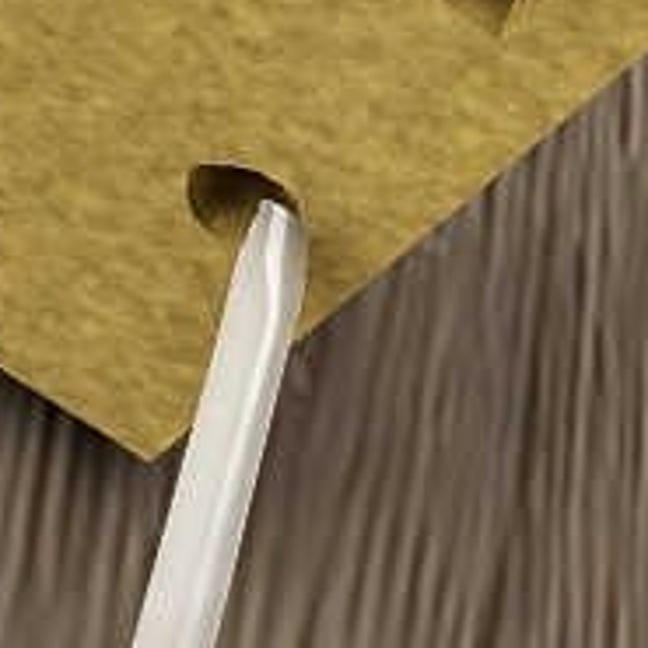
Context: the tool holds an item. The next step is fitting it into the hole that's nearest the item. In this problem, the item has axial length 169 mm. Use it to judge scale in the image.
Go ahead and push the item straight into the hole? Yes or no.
No. Tilt the item's tail end 6° to the left and 11° away from the viewer, pivoting on its leading end. Shift the item 3.1 mm to the left and 2.2 mm away from the viewer. Then slide it straight in.

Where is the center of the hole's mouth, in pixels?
(244,209)

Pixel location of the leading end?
(286,217)

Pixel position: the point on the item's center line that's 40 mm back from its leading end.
(180,617)

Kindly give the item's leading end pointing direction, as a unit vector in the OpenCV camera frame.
[0.14, -0.62, 0.77]

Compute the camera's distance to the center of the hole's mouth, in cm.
22.2 cm

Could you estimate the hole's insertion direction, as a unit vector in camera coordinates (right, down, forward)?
[0.29, -0.71, 0.64]

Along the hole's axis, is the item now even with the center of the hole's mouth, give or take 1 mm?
yes

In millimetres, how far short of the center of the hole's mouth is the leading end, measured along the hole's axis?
0.8 mm

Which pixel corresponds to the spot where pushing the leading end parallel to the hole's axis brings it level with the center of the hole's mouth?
(289,209)

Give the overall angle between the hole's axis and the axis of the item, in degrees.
12°
